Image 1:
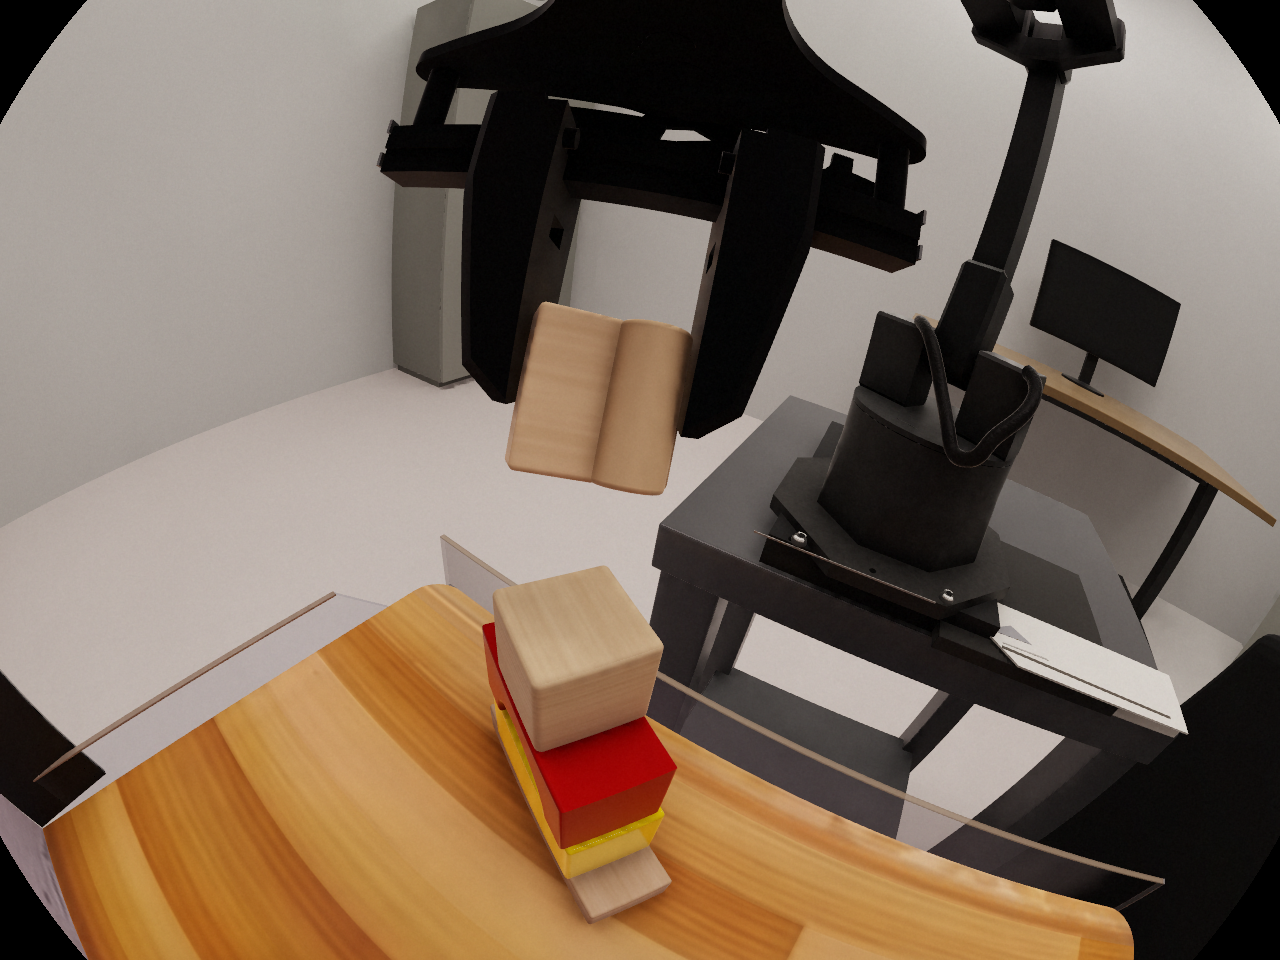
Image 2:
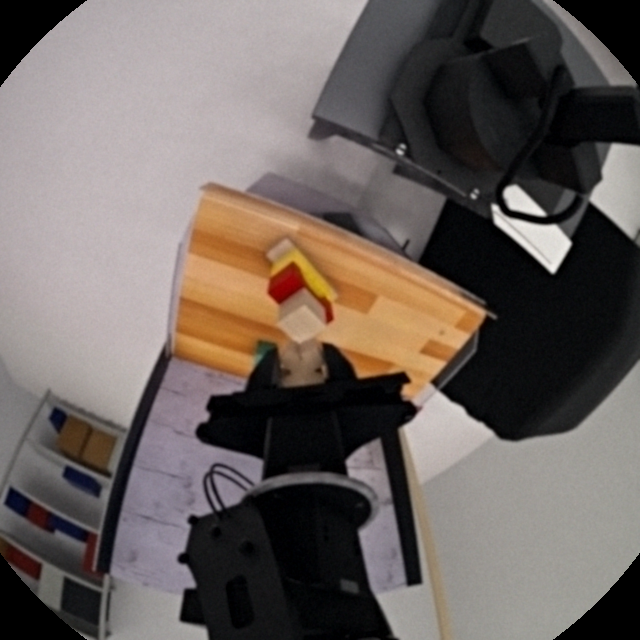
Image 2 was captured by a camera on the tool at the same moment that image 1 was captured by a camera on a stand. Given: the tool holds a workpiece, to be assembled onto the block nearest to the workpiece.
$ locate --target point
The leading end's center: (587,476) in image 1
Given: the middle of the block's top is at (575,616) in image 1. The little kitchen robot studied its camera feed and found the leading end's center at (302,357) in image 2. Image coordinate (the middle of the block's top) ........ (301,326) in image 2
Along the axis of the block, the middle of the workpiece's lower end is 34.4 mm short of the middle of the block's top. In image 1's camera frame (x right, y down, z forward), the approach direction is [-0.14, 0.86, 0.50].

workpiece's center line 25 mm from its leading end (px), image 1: (614,337)
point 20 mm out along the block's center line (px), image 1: (581,543)
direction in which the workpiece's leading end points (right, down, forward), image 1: [-0.19, 0.98, 0.08]
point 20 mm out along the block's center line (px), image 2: (302,343)
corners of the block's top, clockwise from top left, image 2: (275,325), (304,305), (327,328), (299,346)
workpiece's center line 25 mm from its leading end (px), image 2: (302,370)
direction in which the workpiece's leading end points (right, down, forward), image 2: [-0.06, -0.18, 0.98]
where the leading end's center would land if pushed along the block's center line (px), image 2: (301,326)
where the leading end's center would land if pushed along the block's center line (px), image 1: (575,615)
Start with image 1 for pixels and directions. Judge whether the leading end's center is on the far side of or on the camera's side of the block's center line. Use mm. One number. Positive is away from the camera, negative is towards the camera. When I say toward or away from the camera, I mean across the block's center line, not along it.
0.3
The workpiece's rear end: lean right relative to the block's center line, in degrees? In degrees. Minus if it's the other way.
4.9
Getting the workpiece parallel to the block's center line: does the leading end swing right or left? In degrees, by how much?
right, 4.9 degrees
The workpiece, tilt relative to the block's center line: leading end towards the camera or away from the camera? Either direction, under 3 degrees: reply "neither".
towards
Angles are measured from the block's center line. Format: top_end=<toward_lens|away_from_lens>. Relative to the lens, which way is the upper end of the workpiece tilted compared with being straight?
top_end=away_from_lens
